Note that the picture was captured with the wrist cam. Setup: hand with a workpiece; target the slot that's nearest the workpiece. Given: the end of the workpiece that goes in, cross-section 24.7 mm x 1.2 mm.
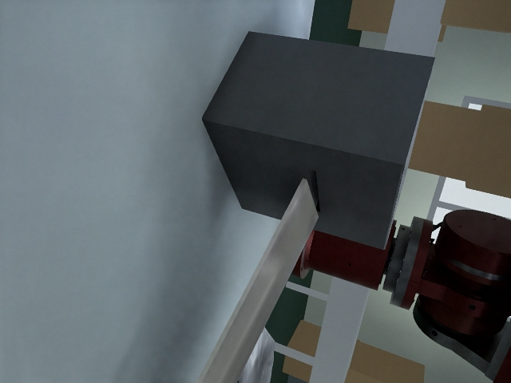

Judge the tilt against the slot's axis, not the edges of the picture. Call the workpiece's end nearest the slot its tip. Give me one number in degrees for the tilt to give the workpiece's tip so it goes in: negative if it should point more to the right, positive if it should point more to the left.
+6°

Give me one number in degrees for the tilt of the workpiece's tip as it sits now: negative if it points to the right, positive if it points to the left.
-6°

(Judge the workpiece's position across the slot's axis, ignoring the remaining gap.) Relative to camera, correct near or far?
Near

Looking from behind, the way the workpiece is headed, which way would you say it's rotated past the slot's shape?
Counterclockwise.
